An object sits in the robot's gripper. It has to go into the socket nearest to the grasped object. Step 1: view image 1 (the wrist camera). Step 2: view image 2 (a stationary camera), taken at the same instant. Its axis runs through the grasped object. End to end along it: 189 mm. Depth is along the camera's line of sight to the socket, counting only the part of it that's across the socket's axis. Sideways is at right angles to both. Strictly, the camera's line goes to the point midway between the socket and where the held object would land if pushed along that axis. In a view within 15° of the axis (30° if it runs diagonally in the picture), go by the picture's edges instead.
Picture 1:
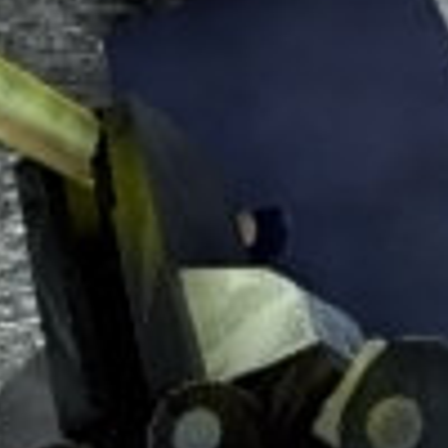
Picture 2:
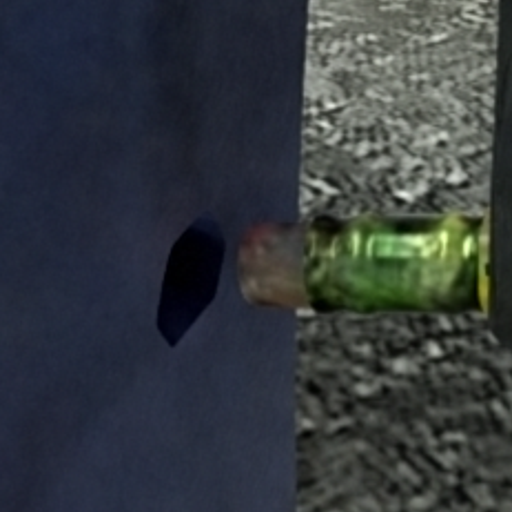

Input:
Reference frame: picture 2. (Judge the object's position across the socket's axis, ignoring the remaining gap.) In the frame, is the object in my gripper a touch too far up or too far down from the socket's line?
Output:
up
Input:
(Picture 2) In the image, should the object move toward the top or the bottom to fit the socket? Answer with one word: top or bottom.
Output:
bottom
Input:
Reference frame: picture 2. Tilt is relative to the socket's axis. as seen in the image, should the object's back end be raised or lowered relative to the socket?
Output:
it should be lowered.
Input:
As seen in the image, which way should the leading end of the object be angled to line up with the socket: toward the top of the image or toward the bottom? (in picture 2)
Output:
top
